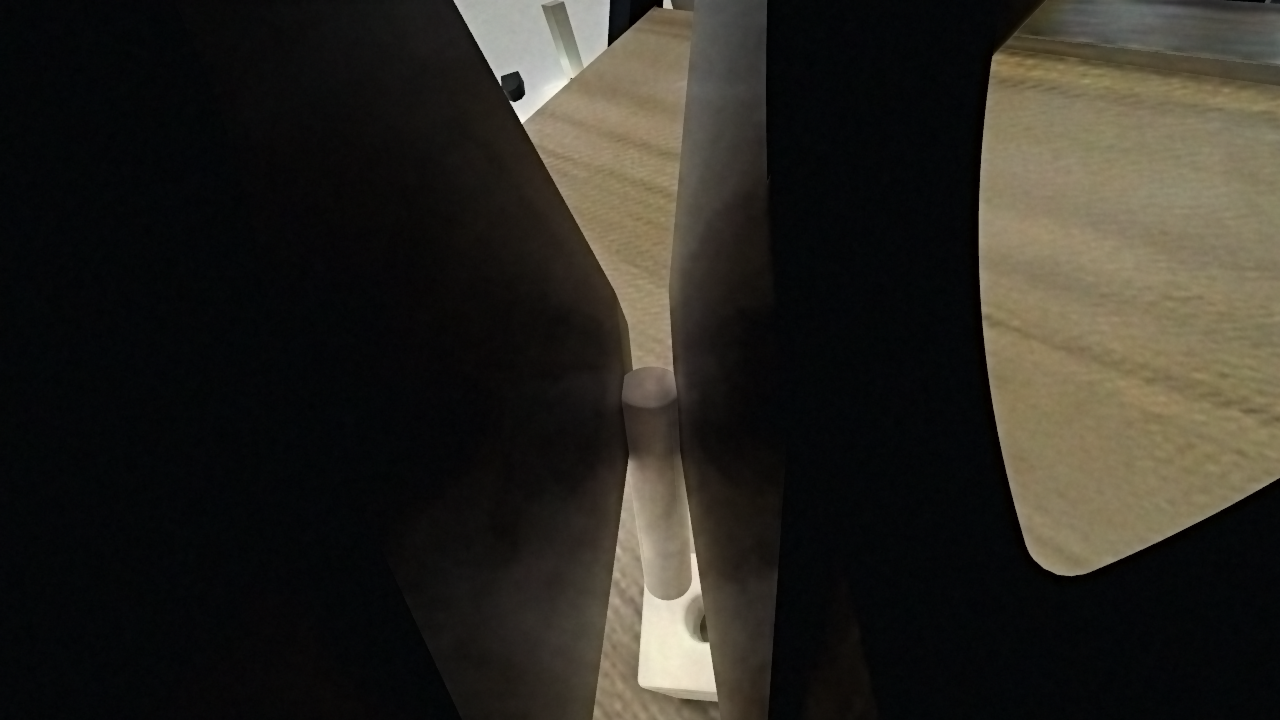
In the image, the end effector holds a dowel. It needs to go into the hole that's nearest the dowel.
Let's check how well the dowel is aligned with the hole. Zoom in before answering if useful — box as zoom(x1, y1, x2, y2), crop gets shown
zoom(510, 420, 760, 670)
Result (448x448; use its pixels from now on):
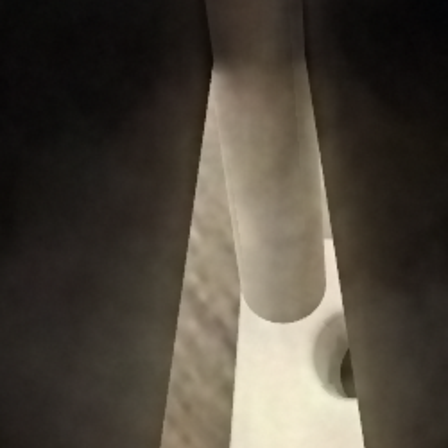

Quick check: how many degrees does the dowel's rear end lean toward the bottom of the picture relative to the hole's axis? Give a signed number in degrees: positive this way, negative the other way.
-18

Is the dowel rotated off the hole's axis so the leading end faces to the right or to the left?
Left

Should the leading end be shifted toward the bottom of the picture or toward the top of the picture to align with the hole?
Down

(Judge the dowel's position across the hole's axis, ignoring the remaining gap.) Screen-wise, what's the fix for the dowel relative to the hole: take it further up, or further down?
Take it further down on the screen.
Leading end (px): (283, 285)
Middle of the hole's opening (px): (349, 353)
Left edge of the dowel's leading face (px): (241, 283)
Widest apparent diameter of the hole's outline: 89 px
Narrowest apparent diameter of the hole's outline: 81 px
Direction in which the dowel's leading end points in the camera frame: [0.08, 0.78, 0.61]
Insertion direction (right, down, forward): [0.33, 0.53, 0.78]
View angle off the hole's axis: 17 degrees
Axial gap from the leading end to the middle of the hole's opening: 26.8 mm
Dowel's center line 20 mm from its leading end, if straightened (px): (217, 231)
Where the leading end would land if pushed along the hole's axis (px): (347, 336)
